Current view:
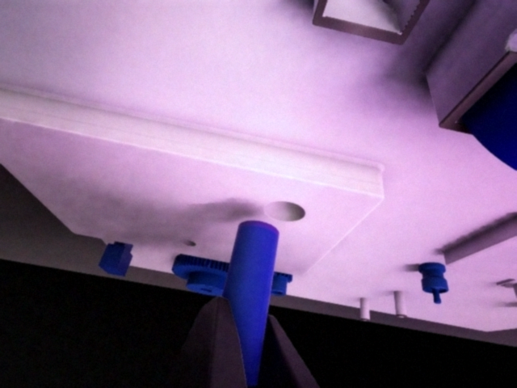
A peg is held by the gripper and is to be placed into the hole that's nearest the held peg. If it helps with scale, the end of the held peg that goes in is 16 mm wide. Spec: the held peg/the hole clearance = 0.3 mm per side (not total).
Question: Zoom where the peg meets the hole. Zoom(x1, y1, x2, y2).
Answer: zoom(130, 110, 370, 350)
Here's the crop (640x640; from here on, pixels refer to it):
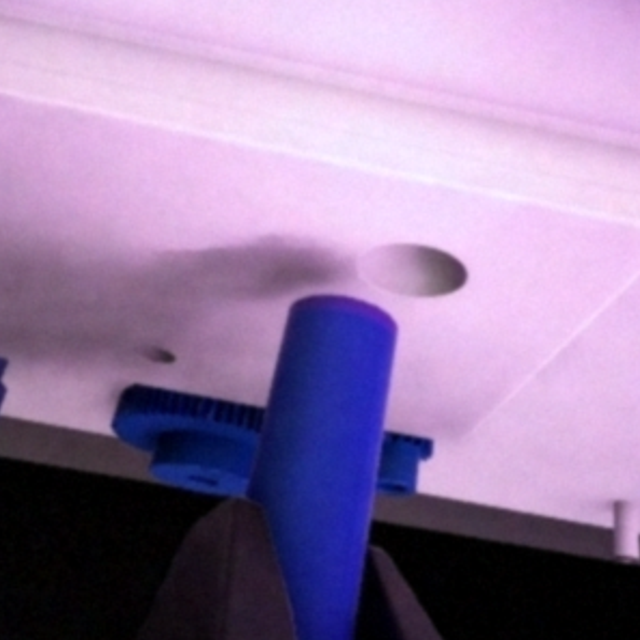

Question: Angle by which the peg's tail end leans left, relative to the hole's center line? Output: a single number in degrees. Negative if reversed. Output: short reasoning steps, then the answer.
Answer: Leading end at (343, 318)
30 mm back along its center line: (300, 538)
If it were straight, that would be at (309, 539)
The difference has a component of 8.2 px left
At about 8.11 px/mm, that's 8.2 / 8.11 = 1.0 mm
Its tail end leans asin(1.0 / 30) = 2° that way, so its leading end points right
So: 2

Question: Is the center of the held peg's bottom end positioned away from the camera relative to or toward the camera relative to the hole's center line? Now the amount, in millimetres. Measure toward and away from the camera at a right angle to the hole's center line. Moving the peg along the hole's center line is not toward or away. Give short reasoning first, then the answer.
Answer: Leading end at (343, 318), hole at (411, 272)
Gap along the axis ≈ 10.9 mm
Pushed straight in, it lands at (354, 253)
Its miss has a component of 11.3 px toward the camera
Scale that way ≈ 3.19 px/mm
Offset = 11.3 / 3.19 = 3.5 mm
So: 3.5 mm toward

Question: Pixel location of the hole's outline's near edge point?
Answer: (417, 245)

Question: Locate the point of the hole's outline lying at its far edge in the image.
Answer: (406, 297)

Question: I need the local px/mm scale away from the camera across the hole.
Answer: 3.1

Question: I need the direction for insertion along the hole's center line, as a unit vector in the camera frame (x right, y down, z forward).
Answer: [0.14, -0.84, 0.52]

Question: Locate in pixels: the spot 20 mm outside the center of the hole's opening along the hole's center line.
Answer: (398, 397)
